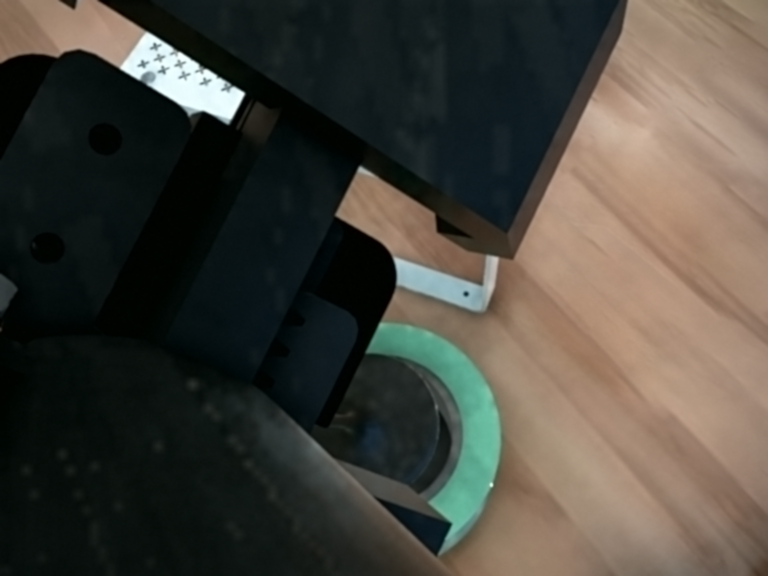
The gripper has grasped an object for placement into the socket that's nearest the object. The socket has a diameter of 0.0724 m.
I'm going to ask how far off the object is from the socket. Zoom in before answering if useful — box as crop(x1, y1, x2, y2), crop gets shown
crop(270, 280, 560, 570)
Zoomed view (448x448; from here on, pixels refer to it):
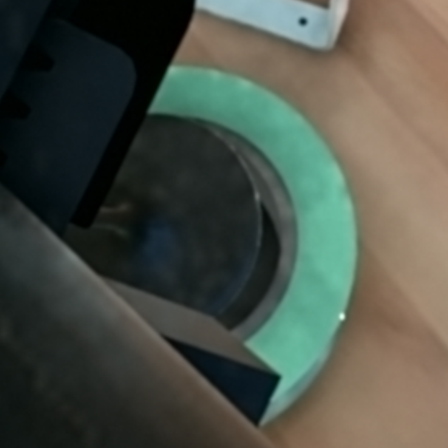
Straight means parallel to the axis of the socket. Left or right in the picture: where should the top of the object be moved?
Right
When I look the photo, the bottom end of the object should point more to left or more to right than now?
left
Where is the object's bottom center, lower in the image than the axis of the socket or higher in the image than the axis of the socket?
Higher
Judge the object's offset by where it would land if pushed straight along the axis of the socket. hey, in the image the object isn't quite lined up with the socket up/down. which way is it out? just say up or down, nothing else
up
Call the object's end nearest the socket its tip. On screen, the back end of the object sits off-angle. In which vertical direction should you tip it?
Up
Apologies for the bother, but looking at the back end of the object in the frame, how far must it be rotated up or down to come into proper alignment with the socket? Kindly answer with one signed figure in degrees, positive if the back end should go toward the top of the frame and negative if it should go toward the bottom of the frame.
+13°
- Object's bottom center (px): (154, 222)
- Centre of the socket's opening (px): (170, 235)
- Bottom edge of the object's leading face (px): (160, 335)
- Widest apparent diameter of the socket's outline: 222 px
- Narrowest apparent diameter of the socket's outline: 216 px
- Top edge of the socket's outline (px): (171, 130)
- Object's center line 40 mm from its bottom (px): (113, 218)
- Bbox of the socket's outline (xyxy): [62, 130, 281, 349]
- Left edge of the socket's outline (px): (61, 237)
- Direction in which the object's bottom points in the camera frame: [0.27, 0.21, 0.94]
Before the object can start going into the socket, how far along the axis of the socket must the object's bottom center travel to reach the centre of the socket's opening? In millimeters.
Unclear from nearly end-on: about 3 to 40 mm. A side view would settle it.
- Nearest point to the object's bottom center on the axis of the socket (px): (167, 225)
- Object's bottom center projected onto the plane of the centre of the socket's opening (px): (158, 232)
